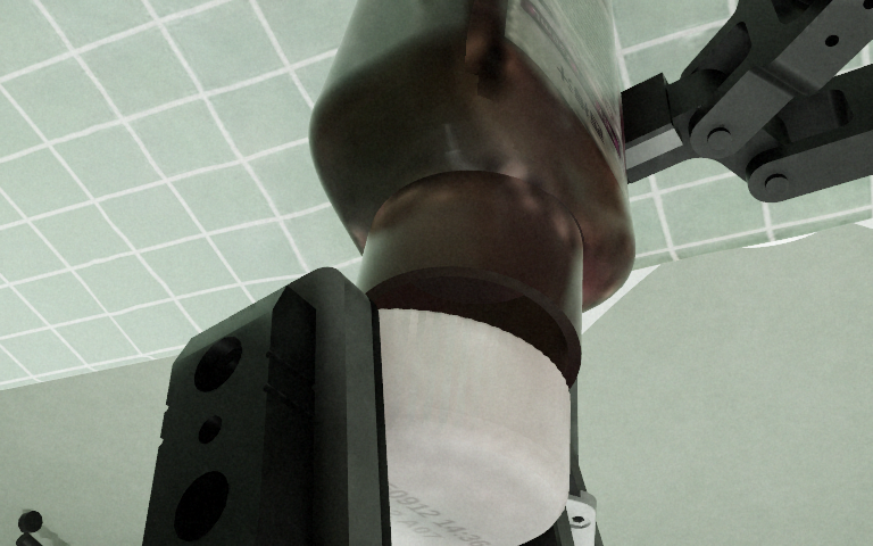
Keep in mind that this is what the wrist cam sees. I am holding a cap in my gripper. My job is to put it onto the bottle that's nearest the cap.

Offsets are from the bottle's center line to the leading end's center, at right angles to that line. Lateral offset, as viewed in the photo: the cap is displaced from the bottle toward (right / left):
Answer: Left

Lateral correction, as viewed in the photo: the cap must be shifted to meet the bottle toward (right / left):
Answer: Right

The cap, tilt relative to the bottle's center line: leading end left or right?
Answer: left

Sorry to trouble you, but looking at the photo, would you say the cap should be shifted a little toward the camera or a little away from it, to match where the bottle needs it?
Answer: toward

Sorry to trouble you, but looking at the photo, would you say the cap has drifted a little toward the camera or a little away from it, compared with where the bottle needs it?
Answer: away

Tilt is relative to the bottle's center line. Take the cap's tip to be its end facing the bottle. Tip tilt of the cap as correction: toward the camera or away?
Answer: As correction, the tip should be tilted 9.3° away from the camera.

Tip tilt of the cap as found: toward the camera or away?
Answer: As found, the tip is tilted 9.3° toward the camera.
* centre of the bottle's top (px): (460, 355)
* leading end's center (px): (417, 393)
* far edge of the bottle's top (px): (448, 426)
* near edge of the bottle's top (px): (474, 267)
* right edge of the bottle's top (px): (580, 372)
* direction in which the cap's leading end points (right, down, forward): [0.09, -0.79, 0.60]
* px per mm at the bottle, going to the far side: 4.6
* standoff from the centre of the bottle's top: 7.5 mm
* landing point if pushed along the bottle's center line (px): (424, 353)
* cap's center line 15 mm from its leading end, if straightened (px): (402, 487)
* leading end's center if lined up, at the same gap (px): (455, 396)
